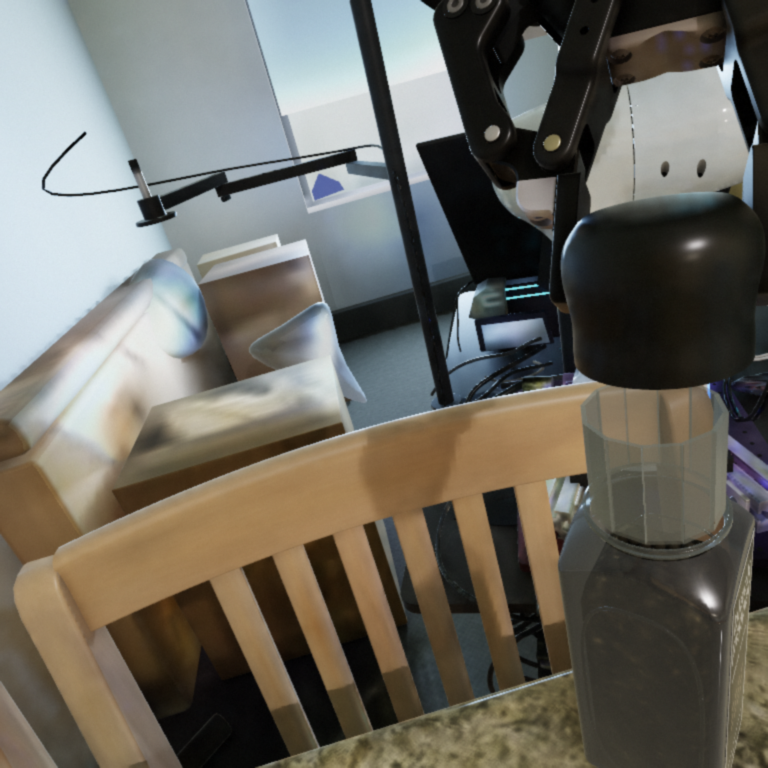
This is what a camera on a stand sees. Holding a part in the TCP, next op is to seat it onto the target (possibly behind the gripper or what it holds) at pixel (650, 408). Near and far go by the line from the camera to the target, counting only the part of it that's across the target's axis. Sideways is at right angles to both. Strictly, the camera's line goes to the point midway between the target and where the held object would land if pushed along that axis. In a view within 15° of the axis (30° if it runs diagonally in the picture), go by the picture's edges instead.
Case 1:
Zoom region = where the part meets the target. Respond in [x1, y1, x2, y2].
[358, 150, 768, 560]
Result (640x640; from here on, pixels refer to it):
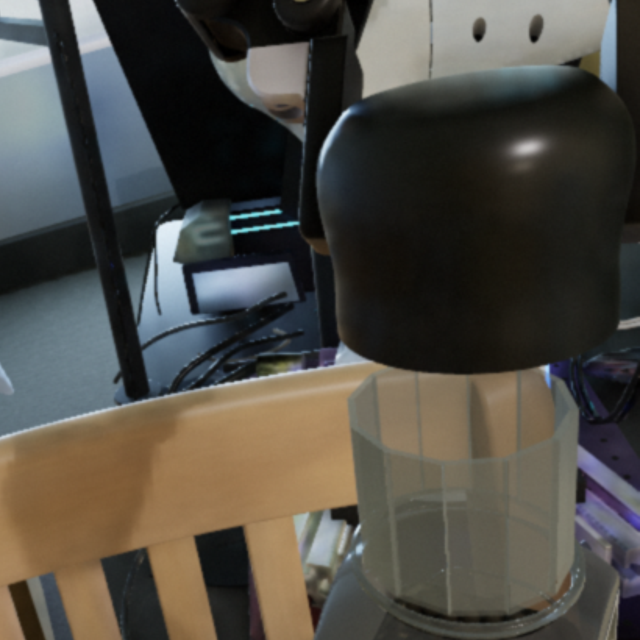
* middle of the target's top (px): [456, 403]
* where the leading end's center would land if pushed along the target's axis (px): [472, 402]
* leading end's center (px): [470, 318]

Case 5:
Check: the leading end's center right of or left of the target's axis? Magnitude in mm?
3 mm right

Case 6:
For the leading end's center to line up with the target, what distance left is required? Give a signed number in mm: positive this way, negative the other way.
3

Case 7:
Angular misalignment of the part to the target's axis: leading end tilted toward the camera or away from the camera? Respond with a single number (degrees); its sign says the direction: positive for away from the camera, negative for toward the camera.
-4.4
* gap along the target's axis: 18 mm
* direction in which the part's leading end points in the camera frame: [0.22, 0.90, 0.38]
